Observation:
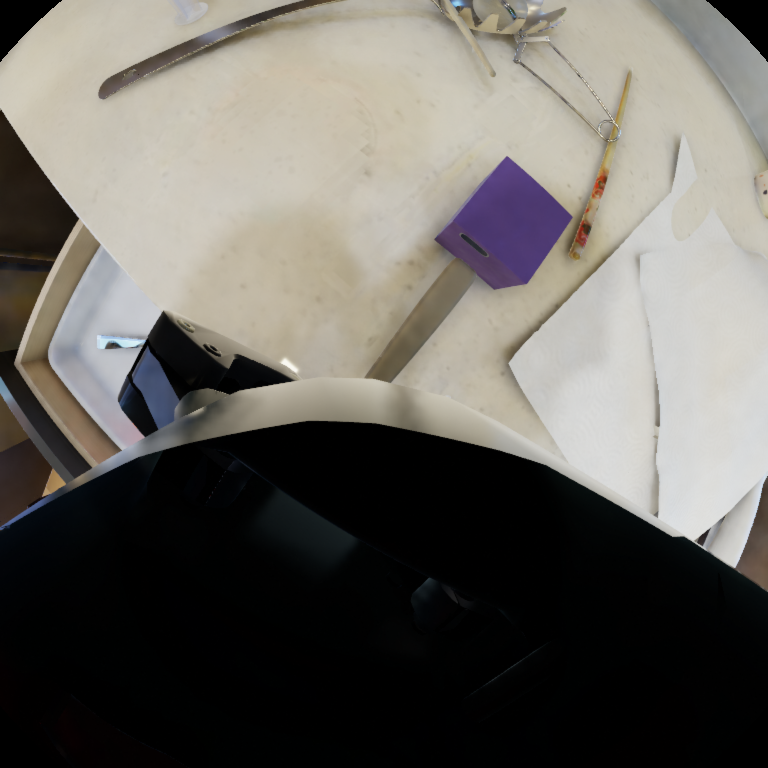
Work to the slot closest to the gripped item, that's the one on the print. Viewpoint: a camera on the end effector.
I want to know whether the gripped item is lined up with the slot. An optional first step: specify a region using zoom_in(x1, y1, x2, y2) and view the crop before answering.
zoom_in(380, 220, 510, 350)
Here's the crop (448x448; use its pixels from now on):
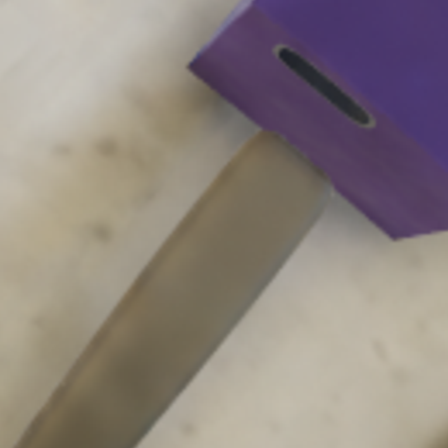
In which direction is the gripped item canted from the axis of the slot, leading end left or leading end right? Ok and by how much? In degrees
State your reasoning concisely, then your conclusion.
Leading end at [302, 154]
30 mm back along its center line: [169, 322]
If it were straight, that would be at [172, 323]
The difference has a component of 3.2 px left
At about 7.47 px/mm, that's 3.2 / 7.47 = 0.4 mm
Its rear end leans asin(0.4 / 30) = 1° that way, so its leading end points right
So: Right, 1°
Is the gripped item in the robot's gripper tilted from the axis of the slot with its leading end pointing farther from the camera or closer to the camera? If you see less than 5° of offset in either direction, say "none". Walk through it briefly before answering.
If it were straight, the gripped item would be seen about 72° from end-on
It's seen about 75° from end-on
Its rear end leans 75 - 72 = 3° farther from the camera, so its leading end points closer to the camera
So: none
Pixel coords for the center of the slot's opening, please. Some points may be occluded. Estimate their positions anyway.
[324, 86]
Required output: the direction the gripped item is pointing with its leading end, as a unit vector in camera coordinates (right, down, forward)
[0.61, -0.78, -0.16]
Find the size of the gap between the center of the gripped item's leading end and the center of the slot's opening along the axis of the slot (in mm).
10.0 mm
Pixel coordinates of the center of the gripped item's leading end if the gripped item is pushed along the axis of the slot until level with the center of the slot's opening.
[342, 101]
